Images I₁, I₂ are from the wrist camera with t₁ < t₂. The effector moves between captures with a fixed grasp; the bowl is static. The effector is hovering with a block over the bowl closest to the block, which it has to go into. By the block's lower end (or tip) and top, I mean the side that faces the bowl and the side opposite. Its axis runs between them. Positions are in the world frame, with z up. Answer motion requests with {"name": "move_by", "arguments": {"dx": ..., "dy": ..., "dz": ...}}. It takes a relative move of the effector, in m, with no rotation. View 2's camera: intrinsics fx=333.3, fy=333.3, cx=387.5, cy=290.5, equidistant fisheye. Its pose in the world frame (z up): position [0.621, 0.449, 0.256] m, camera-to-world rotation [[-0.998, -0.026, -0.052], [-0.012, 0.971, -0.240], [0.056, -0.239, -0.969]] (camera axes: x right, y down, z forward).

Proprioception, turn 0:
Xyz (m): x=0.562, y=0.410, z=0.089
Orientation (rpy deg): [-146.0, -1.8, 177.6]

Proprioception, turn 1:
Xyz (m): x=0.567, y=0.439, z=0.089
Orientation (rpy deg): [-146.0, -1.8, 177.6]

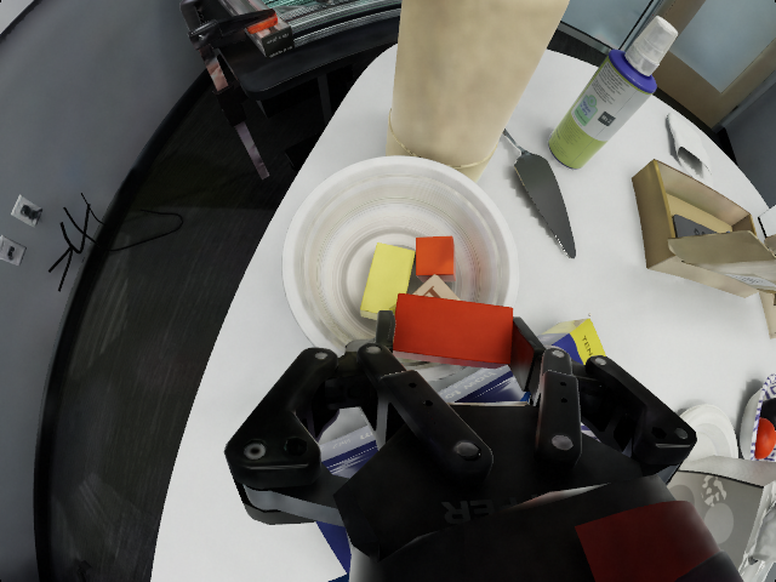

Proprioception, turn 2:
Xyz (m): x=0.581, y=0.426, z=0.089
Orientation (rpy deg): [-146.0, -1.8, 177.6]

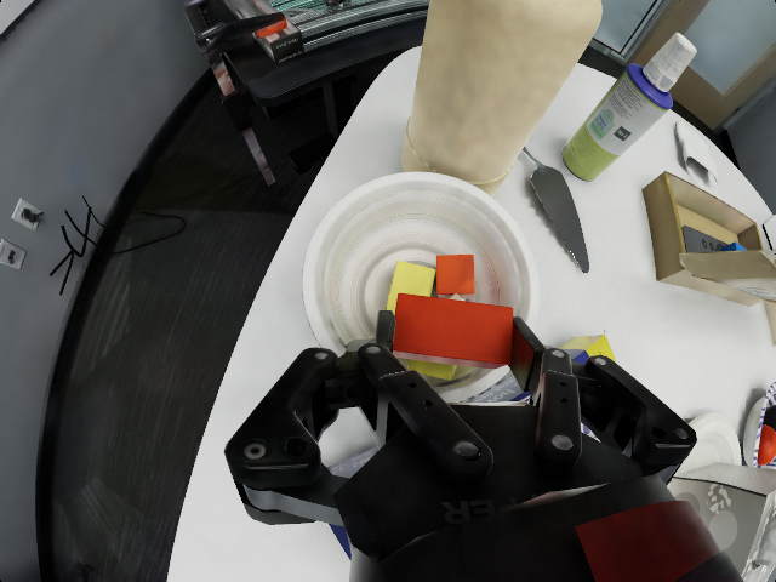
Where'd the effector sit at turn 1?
x=0.567, y=0.439, z=0.089
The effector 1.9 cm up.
{"name": "move_by", "arguments": {"dx": 0.000, "dy": 0.000, "dz": 0.019}}
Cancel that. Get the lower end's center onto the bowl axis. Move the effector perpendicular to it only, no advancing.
{"name": "move_by", "arguments": {"dx": 0.008, "dy": -0.039, "dz": 0.000}}
